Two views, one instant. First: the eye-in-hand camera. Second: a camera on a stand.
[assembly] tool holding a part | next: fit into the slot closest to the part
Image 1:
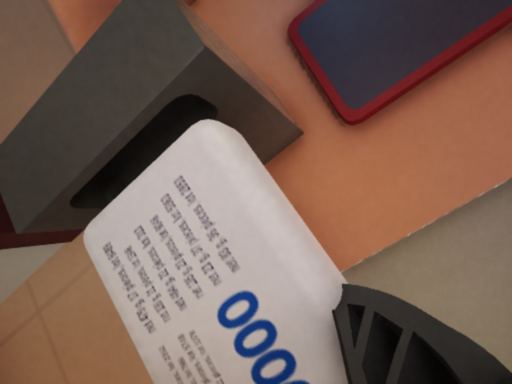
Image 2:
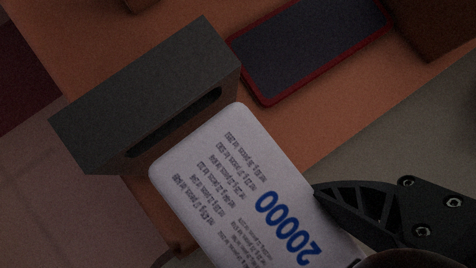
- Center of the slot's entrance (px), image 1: (144, 158)
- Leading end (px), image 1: (154, 176)
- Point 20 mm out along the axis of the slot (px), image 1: (167, 200)
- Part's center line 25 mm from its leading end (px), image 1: (189, 233)
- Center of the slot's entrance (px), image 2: (176, 123)
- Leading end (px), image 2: (192, 133)
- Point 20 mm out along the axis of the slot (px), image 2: (195, 149)
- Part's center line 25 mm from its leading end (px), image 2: (219, 167)
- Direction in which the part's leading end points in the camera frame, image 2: [-0.62, -0.78, 0.06]
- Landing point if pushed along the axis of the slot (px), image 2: (180, 116)
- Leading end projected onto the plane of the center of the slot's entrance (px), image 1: (139, 149)
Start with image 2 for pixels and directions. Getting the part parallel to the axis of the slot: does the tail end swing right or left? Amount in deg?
1° left
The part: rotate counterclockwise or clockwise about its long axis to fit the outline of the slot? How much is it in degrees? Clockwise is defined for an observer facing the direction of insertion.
0°
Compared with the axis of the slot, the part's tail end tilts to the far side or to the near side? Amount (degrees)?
1° to the far side
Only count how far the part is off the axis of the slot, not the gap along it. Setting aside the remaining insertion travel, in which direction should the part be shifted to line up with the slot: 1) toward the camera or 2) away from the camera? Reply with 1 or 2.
2
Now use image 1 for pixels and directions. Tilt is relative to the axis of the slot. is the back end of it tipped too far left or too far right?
right
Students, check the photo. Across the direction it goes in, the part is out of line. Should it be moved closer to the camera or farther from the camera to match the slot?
Farther
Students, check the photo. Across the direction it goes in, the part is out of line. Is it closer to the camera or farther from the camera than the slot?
Closer
